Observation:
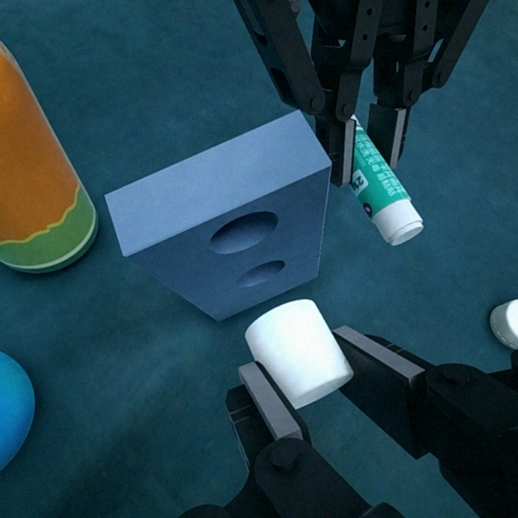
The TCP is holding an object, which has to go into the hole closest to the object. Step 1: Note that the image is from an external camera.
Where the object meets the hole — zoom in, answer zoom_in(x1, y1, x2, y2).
zoom_in(120, 100, 410, 390)
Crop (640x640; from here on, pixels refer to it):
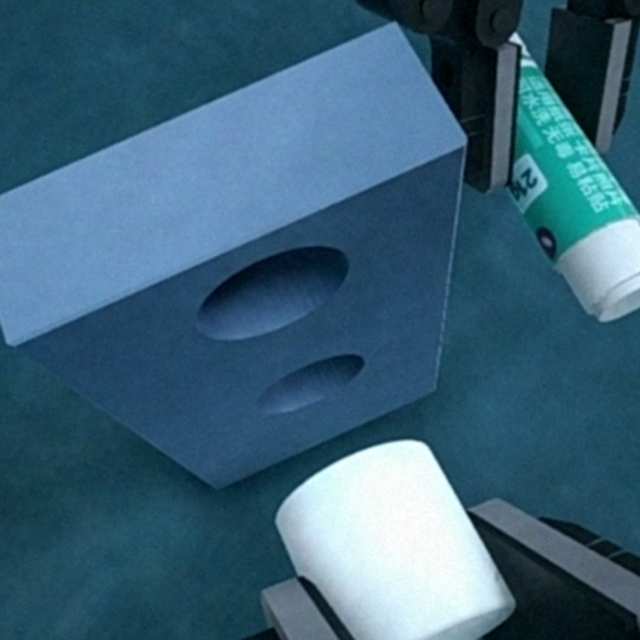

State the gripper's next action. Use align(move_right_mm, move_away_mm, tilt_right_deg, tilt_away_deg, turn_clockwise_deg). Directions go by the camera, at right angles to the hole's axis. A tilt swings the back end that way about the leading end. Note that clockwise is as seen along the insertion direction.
align(1.1, -4.1, -2, 10, 0)

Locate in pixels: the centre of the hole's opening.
(274,296)

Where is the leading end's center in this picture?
(353,488)

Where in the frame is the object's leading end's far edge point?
(365,511)

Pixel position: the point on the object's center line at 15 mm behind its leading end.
(399,581)

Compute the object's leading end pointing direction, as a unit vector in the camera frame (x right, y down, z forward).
[-0.40, -0.77, 0.50]

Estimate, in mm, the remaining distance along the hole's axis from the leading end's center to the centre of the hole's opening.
31.9 mm

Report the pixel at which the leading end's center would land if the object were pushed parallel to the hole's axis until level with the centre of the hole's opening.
(272,308)
